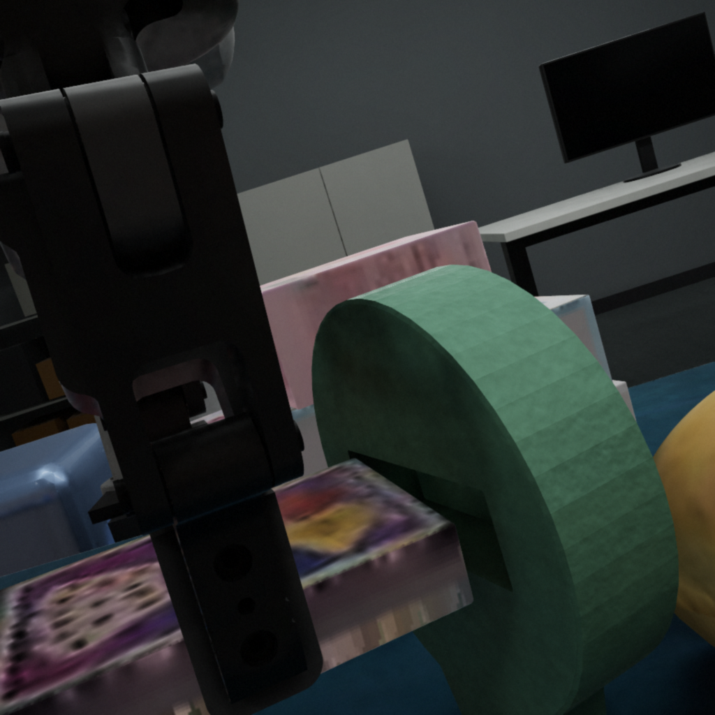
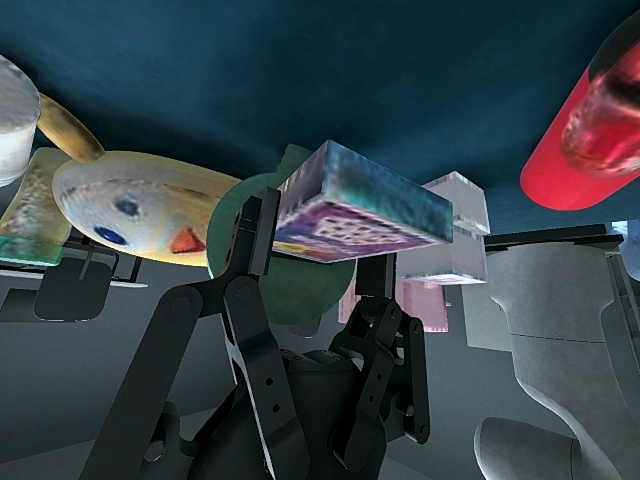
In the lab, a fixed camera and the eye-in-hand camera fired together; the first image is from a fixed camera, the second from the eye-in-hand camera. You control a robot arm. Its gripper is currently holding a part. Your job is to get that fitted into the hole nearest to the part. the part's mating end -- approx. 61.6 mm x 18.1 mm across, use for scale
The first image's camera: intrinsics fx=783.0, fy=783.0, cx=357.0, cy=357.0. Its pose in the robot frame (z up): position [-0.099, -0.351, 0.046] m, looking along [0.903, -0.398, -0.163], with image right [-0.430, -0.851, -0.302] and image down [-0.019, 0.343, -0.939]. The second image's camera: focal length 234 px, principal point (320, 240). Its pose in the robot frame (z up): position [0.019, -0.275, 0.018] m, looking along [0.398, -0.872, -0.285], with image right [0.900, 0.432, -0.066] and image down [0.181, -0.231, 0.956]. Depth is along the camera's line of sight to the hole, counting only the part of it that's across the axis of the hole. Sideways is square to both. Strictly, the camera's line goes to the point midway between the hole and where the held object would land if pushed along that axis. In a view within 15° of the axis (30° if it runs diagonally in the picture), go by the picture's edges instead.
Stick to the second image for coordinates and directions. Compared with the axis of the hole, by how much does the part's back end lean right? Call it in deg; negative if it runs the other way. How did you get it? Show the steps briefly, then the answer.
Leading end at (290, 241)
50 mm back along its center line: (330, 225)
If it were straight, that would be at (322, 219)
The difference has a component of 8.8 px right
At about 1.79 px/mm, that's 8.8 / 1.79 = 4.9 mm
Its back end leans asin(4.9 / 50) = 6° that way, so its leading end points left
Answer: 6
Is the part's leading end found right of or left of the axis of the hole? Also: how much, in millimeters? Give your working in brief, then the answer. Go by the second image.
Leading end at (290, 241), hole at (292, 243)
Gap along the axis ≈ 4.0 mm
Pushed straight in, it lands at (288, 243)
Its miss has a component of 3.5 px left
Scale that way ≈ 1.36 px/mm
Offset = 3.5 / 1.36 = 2.6 mm
Answer: Left, 2.6 mm
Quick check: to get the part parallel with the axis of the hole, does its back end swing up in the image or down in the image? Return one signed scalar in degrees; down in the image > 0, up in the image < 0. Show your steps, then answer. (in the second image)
Leading end at (290, 241)
50 mm back along its center line: (330, 225)
If it were straight, that would be at (322, 219)
The difference has a component of 4.7 px down in the image
At about 1.88 px/mm, that's 4.7 / 1.88 = 2.5 mm
Its back end leans asin(2.5 / 50) = 3° that way, so its leading end points up in the image
Answer: -3
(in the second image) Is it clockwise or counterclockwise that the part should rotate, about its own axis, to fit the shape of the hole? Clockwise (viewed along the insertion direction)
Counterclockwise
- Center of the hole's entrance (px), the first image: (418, 510)
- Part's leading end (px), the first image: (409, 517)
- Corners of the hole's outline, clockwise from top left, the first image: (346, 449), (483, 490), (514, 593), (371, 525)
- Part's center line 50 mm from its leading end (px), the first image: (209, 599)
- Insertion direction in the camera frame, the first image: [0.85, -0.34, 0.40]
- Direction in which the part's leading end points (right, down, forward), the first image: [0.90, -0.30, 0.31]
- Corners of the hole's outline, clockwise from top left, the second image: (246, 217), (334, 236), (332, 266), (240, 251)
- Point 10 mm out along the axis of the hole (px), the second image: (296, 239)
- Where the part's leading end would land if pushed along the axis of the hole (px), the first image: (422, 510)
